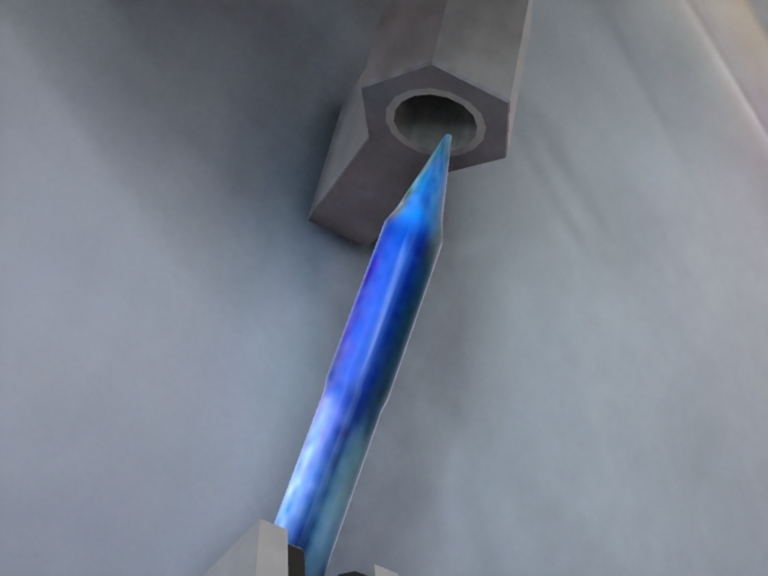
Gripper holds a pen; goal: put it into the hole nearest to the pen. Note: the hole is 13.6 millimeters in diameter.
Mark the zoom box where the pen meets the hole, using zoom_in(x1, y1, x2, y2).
zoom_in(330, 20, 650, 340)
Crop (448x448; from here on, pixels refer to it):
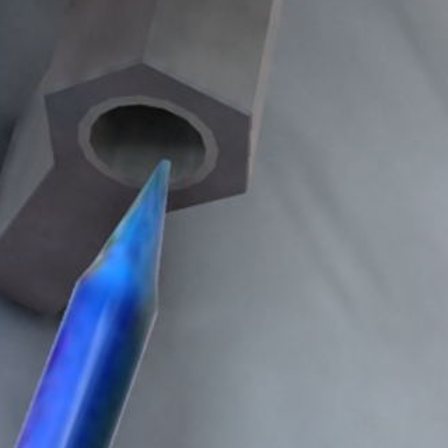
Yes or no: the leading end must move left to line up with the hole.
Yes
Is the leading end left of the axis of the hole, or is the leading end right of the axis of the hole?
Right
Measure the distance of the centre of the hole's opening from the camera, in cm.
14.9 cm
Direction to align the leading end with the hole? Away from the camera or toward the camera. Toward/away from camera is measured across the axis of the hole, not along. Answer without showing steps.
Away
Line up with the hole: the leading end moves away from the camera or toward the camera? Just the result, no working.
Away
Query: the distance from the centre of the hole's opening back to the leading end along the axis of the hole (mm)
2.7
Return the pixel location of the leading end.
x=165, y=162
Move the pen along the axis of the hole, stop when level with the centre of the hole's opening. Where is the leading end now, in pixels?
x=169, y=144
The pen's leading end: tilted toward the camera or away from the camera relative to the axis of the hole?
Toward
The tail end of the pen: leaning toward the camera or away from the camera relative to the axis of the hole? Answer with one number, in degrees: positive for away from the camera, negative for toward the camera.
9
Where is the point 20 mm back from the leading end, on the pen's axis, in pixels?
x=112, y=314
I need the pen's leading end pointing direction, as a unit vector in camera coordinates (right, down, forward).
[0.32, -0.89, 0.34]
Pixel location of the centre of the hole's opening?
x=147, y=145
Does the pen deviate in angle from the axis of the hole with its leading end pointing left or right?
Right
